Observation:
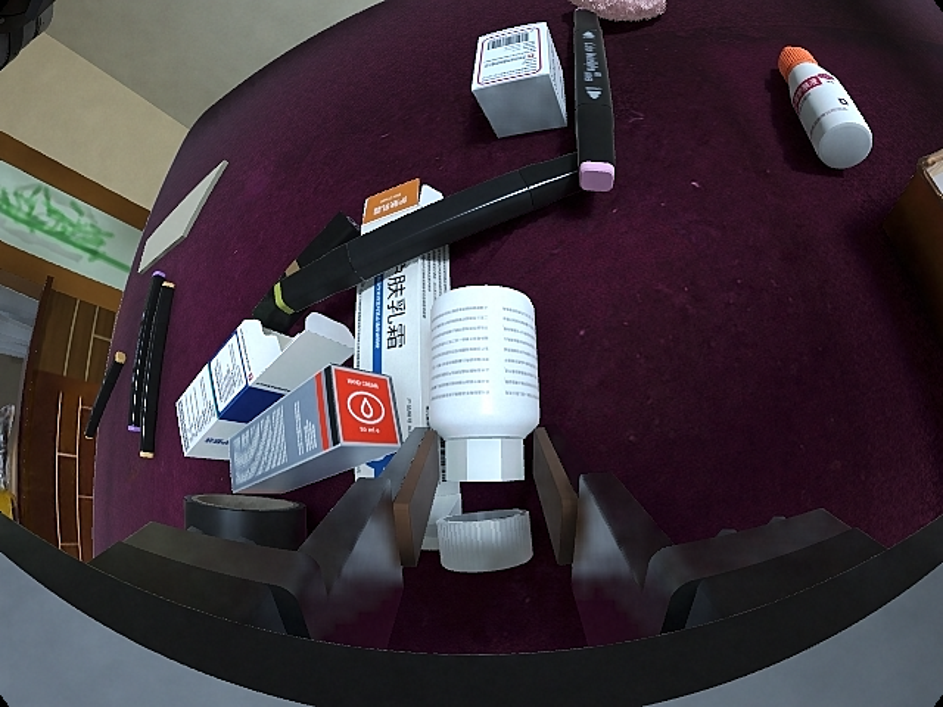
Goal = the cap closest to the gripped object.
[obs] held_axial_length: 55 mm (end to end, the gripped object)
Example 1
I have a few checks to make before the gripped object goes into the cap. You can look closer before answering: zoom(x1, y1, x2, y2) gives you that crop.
zoom(260, 250, 630, 620)
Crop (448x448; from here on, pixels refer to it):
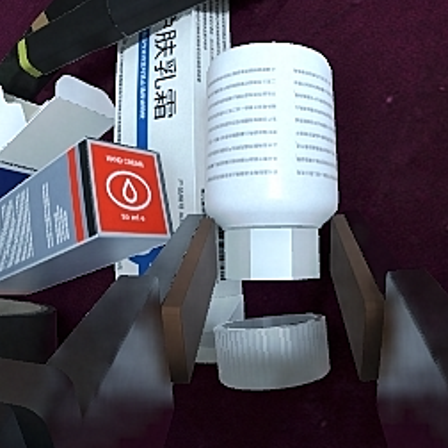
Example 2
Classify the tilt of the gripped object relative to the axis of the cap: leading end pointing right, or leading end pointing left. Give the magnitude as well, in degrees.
5° left
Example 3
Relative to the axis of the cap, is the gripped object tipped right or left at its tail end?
right
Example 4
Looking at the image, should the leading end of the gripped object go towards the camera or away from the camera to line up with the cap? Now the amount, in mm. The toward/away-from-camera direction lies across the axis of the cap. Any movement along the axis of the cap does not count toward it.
Hard to tell from this view: somewhere between 6.0 mm away and 25.0 mm away. I'd look again from closer, or from another side.
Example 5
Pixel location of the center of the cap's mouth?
(269,321)
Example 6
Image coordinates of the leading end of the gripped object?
(272,278)
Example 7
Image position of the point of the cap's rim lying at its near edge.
(269,326)
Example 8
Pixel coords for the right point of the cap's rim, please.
(317,315)
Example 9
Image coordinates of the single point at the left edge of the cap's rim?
(221,325)
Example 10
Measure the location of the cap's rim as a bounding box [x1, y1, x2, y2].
[221, 314, 317, 328]
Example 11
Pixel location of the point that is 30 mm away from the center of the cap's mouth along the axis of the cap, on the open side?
(258,210)
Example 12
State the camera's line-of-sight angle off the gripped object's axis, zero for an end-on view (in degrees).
88
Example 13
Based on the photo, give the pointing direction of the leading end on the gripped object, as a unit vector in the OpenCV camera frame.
[0.01, 0.96, -0.28]
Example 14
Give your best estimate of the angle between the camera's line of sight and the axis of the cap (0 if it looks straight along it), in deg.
84
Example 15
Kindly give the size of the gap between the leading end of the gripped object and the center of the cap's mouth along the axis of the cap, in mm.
11.6
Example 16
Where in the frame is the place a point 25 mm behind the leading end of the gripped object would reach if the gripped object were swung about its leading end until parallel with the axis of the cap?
(262,179)
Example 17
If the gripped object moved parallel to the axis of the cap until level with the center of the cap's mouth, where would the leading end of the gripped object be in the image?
(277,324)
